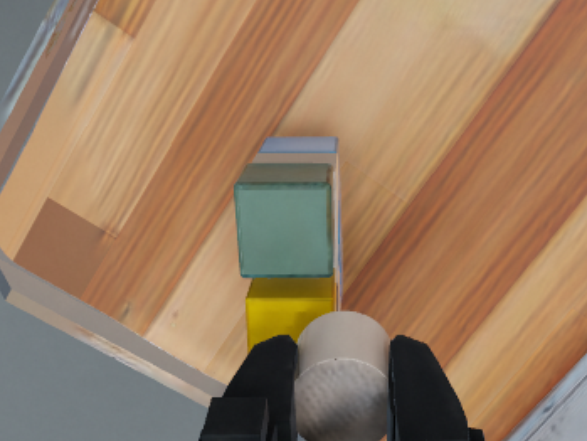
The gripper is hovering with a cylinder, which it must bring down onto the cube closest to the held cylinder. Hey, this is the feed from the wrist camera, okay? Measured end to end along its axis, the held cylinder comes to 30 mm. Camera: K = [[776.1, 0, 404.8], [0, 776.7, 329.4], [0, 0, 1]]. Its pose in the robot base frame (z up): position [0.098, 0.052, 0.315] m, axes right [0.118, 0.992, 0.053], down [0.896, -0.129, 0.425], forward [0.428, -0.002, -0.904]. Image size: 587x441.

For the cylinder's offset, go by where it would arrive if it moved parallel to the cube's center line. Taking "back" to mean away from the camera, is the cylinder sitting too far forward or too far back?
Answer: too far forward
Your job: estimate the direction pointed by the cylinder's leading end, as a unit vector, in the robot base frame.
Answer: [0.00, 0.00, -1.00]
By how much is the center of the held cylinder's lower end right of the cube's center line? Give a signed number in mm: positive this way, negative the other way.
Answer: 16.9
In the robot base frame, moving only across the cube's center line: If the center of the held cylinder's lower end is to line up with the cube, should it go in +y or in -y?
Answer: -y
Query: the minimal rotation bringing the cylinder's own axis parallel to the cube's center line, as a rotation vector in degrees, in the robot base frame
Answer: [0, 0, 0]
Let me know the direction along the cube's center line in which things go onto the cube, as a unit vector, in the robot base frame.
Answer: [0.00, 0.00, -1.00]
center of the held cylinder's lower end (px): (344, 354)
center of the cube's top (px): (290, 339)
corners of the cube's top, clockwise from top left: (243, 298), (334, 299), (334, 377), (248, 377)
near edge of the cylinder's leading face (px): (350, 310)
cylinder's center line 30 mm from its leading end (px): (342, 407)
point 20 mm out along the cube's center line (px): (284, 368)
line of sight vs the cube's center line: 26°
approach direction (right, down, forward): [-0.05, -0.42, 0.90]
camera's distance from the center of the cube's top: 25.2 cm
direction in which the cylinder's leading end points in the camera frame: [-0.06, -0.43, 0.90]
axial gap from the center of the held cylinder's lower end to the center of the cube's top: 22.2 mm
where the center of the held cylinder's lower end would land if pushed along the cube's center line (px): (345, 323)
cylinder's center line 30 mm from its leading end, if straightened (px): (342, 407)
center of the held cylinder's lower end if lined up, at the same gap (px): (284, 371)
